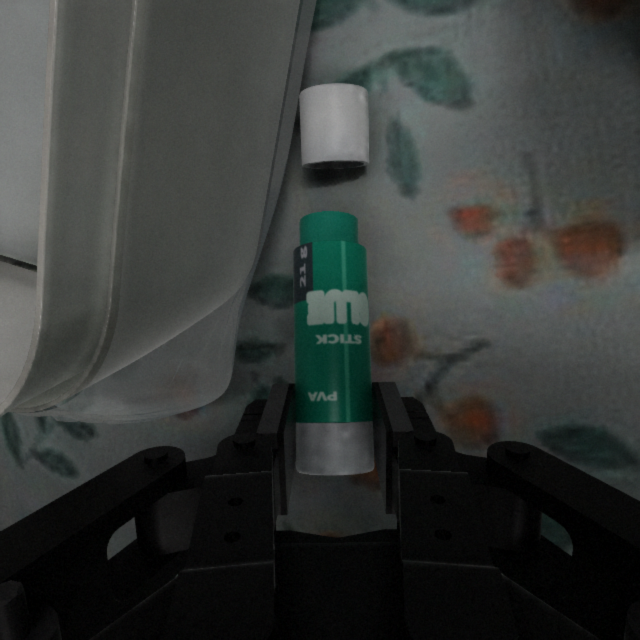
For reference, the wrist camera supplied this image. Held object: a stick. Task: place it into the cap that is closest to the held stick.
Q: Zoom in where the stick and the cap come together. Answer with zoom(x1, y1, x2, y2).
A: zoom(110, 70, 490, 450)
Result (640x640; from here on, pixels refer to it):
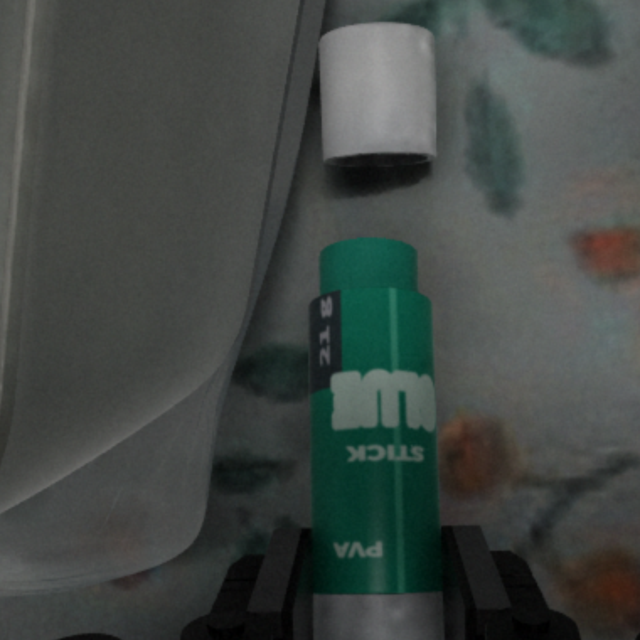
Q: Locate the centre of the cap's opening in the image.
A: (379, 160)
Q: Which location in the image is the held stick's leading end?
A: (368, 255)
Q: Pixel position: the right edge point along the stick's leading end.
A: (418, 253)
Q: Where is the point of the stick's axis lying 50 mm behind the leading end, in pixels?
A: (374, 511)
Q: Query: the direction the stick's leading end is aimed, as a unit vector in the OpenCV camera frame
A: [-0.02, -0.99, 0.17]
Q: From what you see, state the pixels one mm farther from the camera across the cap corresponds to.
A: 0.6
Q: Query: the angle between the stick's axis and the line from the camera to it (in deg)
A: 69°
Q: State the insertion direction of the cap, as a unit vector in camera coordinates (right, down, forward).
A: [-0.03, -0.98, -0.18]
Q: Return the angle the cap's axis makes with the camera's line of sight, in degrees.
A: 83°
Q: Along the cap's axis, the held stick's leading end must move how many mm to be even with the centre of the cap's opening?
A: 20.2 mm
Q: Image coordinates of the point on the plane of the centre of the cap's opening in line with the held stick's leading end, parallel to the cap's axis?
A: (365, 148)
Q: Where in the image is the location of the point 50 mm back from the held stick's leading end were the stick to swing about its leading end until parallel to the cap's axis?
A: (375, 502)
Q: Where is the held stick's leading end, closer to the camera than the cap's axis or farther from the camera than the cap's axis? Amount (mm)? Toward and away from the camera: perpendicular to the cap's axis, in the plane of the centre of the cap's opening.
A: Can't tell exactly from this view: somewhere between 22.0 mm closer and 9.0 mm closer. I'd look again from closer, or from another side.
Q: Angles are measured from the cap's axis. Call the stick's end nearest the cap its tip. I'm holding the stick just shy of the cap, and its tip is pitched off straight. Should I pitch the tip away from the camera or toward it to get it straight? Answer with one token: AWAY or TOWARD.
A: TOWARD
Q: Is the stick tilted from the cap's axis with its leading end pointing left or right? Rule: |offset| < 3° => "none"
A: none
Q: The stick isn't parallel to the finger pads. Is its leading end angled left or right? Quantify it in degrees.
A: 0°
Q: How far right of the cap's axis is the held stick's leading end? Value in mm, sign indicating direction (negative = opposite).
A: -2.8
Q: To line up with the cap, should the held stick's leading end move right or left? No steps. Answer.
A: right
